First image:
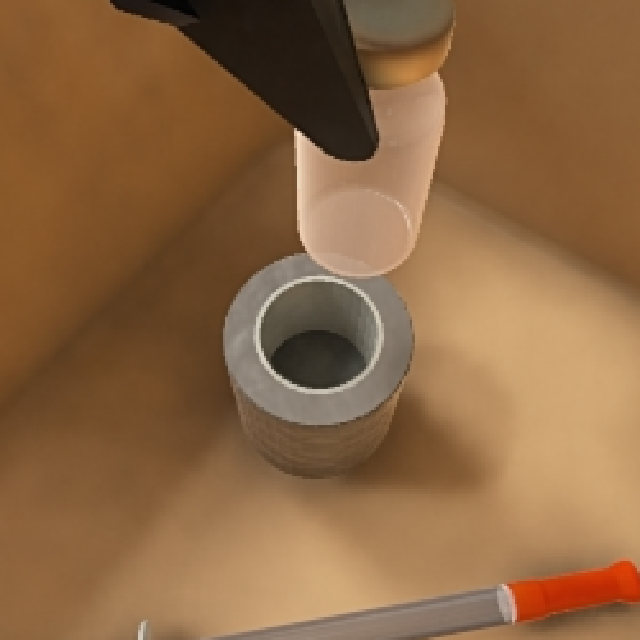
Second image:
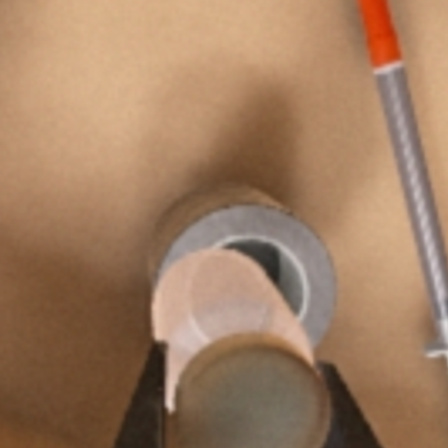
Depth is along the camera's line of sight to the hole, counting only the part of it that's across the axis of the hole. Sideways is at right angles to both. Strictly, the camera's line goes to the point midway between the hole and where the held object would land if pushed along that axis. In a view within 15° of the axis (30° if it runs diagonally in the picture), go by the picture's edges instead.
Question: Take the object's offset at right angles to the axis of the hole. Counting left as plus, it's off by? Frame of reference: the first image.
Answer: -6.2 mm

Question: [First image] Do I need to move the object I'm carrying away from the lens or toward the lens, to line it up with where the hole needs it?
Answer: I need to move it toward the lens.

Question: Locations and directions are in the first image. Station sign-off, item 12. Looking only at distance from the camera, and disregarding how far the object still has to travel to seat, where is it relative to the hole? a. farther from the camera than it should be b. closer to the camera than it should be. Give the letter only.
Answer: a

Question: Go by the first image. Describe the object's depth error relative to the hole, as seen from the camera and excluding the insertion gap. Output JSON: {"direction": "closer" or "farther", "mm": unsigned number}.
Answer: {"direction": "farther", "mm": 10.0}
